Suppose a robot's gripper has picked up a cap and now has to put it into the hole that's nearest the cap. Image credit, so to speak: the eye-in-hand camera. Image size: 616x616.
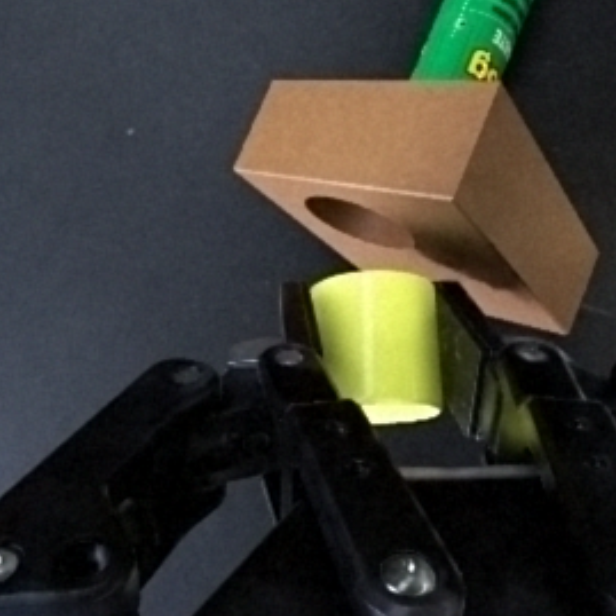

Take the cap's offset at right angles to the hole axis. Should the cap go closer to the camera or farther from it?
Farther
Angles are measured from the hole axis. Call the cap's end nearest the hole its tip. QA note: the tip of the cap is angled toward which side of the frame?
Left
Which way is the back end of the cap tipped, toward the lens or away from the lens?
Toward the lens
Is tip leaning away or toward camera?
away
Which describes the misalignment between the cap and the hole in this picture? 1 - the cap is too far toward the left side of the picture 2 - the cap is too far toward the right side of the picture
2
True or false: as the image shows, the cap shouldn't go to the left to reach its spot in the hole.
False
